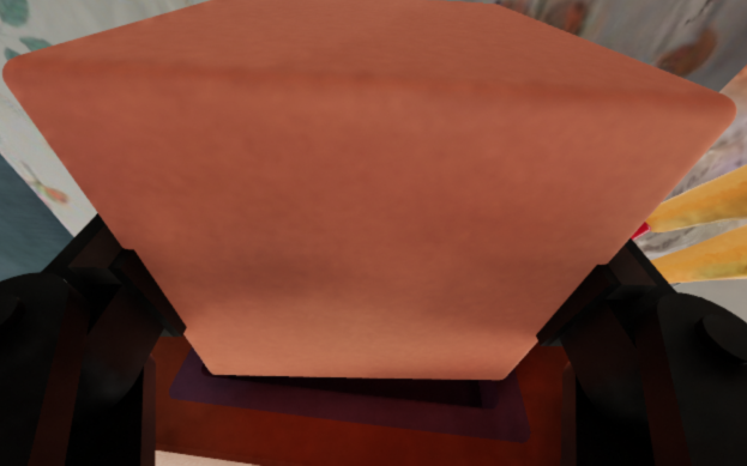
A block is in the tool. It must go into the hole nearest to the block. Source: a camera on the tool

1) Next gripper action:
Tilt the block's tail end 5° to the left, pivoting on its leading end. Roll it 6° clockwise, as seen from its tail end. Then guide it straight in.
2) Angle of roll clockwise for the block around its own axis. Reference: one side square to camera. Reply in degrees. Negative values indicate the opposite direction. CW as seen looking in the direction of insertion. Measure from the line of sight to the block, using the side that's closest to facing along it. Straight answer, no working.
-2
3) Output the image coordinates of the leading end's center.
(362, 259)
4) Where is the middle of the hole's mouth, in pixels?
(360, 264)
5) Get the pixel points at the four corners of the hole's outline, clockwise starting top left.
(289, 190), (458, 197), (501, 411), (197, 375)
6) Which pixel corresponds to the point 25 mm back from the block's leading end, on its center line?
(365, 203)
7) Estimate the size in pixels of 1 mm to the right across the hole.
2.9
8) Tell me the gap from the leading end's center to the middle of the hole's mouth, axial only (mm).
3.2
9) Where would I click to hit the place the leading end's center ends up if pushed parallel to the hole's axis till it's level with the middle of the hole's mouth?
(362, 264)
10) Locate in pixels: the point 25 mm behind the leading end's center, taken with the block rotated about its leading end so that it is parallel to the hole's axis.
(358, 203)
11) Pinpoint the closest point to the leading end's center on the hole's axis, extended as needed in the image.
(360, 258)
